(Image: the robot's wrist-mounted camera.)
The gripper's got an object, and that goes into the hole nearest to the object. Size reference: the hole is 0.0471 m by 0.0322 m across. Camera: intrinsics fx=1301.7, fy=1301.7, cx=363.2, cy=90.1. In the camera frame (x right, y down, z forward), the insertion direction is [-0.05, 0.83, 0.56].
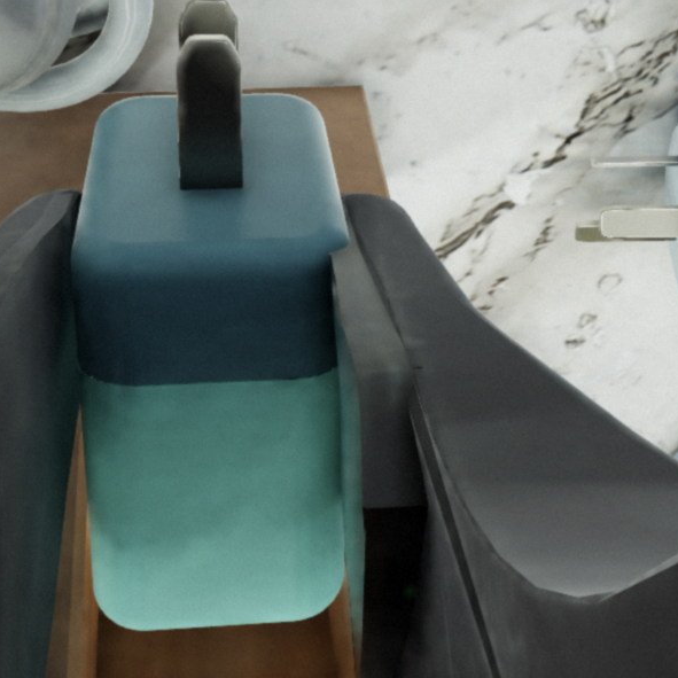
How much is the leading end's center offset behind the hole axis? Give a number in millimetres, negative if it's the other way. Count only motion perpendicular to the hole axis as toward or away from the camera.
-3.9
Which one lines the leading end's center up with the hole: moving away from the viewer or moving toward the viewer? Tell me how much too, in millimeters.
away, 3.9 mm
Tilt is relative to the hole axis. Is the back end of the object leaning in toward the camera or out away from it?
away
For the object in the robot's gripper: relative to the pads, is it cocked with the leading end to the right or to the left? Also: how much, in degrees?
left, 1 degree
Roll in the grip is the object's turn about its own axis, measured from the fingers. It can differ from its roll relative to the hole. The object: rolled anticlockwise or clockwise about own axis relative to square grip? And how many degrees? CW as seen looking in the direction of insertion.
anticlockwise, 4 degrees
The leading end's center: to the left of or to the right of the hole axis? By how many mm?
right, 0.6 mm
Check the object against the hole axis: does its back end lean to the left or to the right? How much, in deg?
left, 1 degree
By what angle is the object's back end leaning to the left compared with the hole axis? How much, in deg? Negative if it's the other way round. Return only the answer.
1
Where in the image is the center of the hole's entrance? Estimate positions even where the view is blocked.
(214, 546)
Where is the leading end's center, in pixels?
(218, 509)
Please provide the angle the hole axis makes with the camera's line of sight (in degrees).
37 degrees
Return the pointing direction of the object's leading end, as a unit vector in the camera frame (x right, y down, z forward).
[-0.02, 0.93, 0.37]
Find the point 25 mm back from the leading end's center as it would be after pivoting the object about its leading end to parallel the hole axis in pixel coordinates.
(217, 359)
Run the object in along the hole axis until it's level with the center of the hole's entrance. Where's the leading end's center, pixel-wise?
(219, 572)
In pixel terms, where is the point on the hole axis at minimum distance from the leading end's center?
(213, 483)
